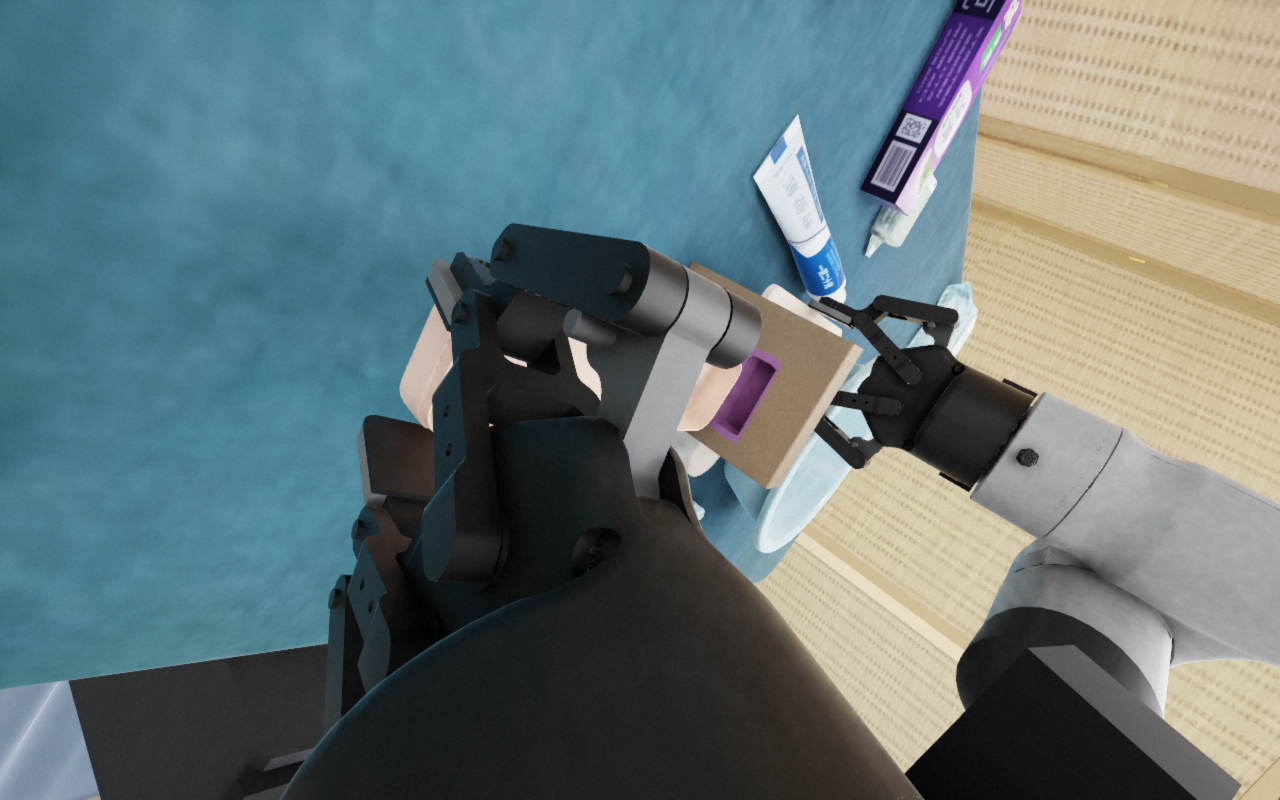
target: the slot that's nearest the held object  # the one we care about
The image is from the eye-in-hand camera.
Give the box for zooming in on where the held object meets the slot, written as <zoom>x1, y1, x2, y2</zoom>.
<zoom>530, 270, 850, 590</zoom>
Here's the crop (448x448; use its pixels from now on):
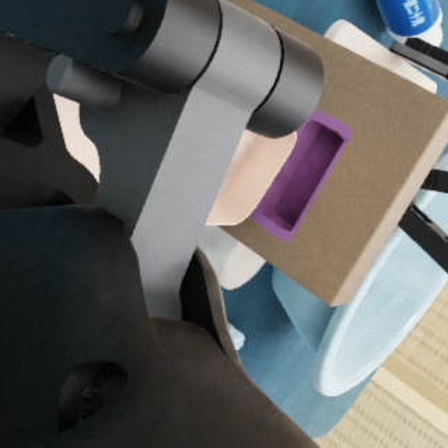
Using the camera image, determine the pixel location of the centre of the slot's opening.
(299, 175)
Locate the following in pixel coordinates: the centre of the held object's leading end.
(259, 167)
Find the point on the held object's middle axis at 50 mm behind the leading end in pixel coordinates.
(201, 161)
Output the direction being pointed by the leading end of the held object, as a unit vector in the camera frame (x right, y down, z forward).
[0.55, 0.04, 0.83]
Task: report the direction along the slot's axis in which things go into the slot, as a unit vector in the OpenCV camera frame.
[0.55, 0.06, 0.83]
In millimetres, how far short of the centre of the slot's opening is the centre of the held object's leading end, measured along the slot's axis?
32.1 mm
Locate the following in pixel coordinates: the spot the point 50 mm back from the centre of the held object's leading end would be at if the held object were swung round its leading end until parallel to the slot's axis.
(201, 158)
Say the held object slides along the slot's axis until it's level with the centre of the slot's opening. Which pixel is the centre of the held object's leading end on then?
(289, 172)
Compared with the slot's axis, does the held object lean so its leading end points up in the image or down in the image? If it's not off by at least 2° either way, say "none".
none
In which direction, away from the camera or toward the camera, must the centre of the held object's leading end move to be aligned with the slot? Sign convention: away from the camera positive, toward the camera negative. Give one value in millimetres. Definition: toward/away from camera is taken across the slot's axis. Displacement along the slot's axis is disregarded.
-5.4
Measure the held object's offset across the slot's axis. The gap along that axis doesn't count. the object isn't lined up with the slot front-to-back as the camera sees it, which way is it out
back, away from the camera
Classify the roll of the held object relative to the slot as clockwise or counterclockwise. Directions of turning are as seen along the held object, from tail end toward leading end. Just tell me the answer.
Clockwise
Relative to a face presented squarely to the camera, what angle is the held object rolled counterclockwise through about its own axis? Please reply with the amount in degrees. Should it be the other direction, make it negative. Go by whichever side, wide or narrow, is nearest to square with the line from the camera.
-27.6
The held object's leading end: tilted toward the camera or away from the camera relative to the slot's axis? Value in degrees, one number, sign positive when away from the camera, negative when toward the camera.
-0.1
